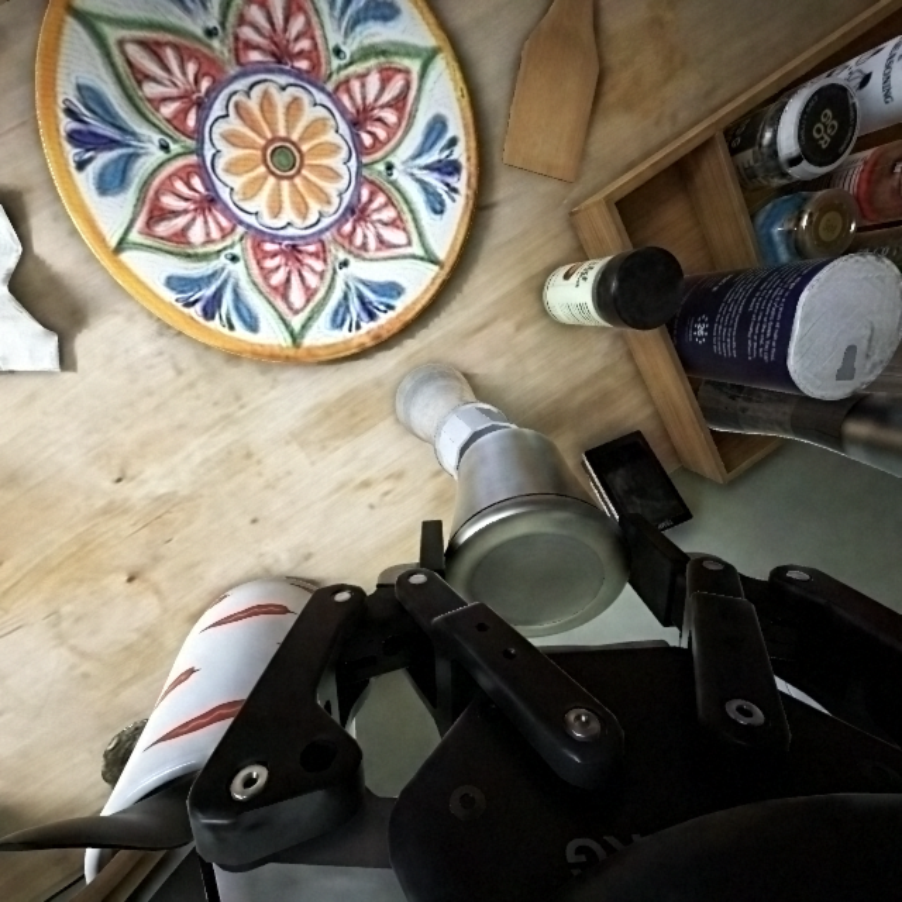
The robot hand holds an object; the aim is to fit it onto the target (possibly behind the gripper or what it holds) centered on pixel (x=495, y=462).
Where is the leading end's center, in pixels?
(510, 473)

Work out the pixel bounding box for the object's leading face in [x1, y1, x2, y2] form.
[457, 427, 563, 514]

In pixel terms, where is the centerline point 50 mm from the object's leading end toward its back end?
(530, 554)

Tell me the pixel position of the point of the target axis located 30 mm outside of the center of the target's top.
(516, 482)

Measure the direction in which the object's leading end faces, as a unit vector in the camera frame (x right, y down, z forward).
[-0.03, -0.54, 0.84]

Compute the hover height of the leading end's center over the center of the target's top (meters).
0.0245 m

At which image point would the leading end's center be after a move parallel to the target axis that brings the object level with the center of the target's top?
(494, 458)

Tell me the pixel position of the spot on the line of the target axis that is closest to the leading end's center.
(512, 478)

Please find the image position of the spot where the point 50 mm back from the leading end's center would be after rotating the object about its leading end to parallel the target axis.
(559, 519)

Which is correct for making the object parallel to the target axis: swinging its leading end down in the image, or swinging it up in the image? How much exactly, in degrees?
Down, 16.4°

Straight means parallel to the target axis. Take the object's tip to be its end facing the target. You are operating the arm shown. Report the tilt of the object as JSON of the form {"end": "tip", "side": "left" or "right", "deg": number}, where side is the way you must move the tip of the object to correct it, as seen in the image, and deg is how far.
{"end": "tip", "side": "left", "deg": 10.2}

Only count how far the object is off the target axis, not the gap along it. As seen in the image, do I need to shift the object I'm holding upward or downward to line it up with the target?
downward
